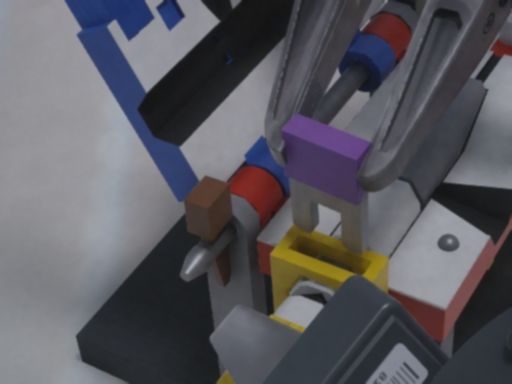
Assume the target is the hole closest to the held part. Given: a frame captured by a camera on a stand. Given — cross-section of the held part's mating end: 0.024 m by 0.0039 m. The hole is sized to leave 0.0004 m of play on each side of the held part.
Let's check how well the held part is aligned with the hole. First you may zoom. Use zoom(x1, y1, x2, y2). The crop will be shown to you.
zoom(220, 90, 470, 340)
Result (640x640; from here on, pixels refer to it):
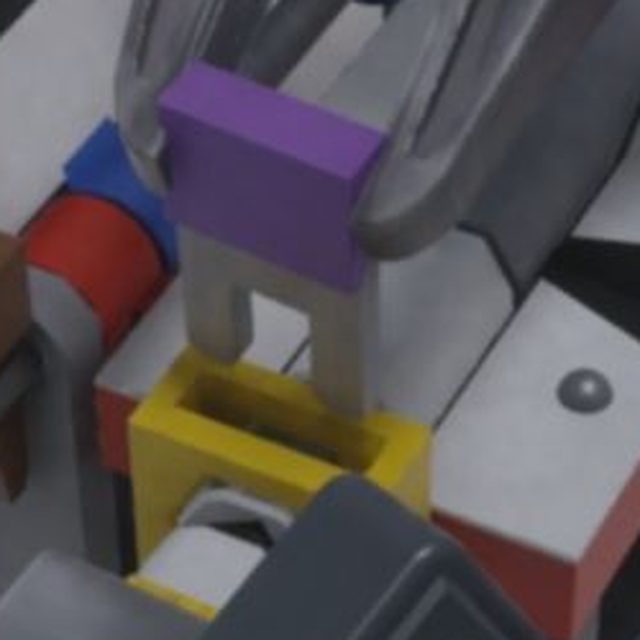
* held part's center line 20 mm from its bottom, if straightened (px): (280, 257)
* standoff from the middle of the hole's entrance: 3.4 mm

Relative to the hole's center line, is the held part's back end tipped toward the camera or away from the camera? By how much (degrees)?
toward, 4 deg
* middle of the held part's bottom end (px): (283, 385)
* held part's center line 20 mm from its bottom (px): (277, 265)

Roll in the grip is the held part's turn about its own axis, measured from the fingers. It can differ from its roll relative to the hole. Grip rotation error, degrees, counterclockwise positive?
-6°

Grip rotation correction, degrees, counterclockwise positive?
+6°

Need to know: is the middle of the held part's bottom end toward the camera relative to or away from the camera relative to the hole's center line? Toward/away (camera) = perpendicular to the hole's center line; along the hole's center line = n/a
away

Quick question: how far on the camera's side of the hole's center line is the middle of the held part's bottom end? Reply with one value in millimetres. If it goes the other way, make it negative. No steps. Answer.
-2.6
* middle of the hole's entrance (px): (280, 422)

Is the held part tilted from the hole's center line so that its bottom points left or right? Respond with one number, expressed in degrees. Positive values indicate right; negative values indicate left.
1

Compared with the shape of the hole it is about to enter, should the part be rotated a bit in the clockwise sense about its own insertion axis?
No

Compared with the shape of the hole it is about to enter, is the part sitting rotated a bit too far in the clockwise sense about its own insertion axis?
Yes
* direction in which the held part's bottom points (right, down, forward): [0.08, 0.69, 0.72]
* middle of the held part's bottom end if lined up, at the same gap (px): (279, 401)
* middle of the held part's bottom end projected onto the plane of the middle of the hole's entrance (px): (283, 406)
